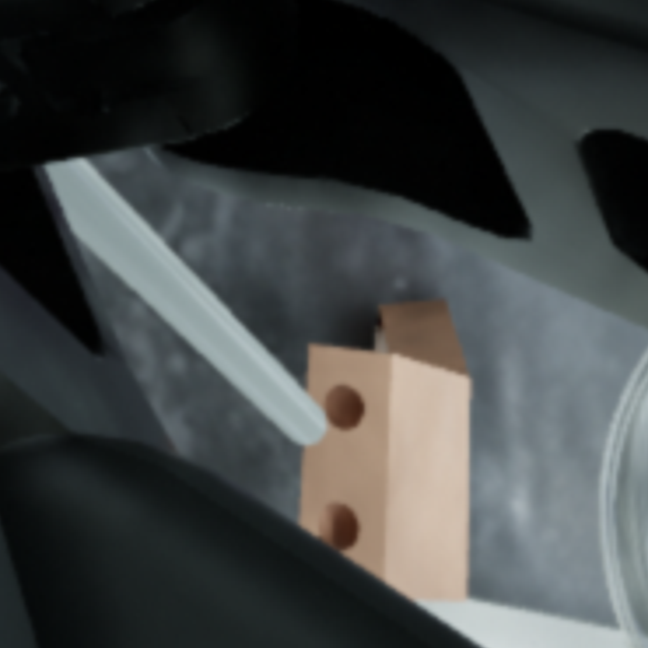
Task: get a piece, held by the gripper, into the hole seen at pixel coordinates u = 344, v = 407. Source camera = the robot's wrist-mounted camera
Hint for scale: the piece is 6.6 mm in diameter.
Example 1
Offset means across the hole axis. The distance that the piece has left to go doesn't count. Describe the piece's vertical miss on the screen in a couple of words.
Too far down
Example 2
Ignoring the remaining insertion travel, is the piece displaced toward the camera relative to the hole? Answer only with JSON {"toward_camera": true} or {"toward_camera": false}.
{"toward_camera": true}
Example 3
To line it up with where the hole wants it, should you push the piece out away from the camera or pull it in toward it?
Push out
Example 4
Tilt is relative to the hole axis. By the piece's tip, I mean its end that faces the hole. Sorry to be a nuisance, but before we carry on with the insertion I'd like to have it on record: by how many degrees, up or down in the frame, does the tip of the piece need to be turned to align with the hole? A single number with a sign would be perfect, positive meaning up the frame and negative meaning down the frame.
+12°
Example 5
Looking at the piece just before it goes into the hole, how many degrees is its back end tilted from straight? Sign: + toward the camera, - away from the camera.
+8°
